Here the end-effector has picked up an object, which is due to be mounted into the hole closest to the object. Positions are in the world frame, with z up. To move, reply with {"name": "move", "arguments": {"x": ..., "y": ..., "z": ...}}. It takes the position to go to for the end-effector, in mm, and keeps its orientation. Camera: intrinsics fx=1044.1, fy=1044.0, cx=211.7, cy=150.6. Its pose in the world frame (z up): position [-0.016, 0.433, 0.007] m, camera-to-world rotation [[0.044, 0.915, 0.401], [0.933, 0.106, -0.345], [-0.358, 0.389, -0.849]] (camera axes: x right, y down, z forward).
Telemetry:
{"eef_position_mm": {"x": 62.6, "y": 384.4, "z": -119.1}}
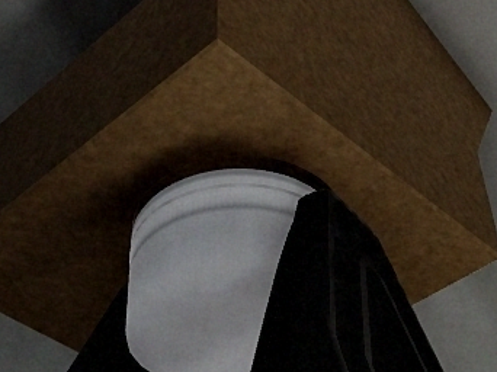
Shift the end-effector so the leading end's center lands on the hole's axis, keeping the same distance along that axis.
{"name": "move", "arguments": {"x": 73.5, "y": 383.0, "z": -123.2}}
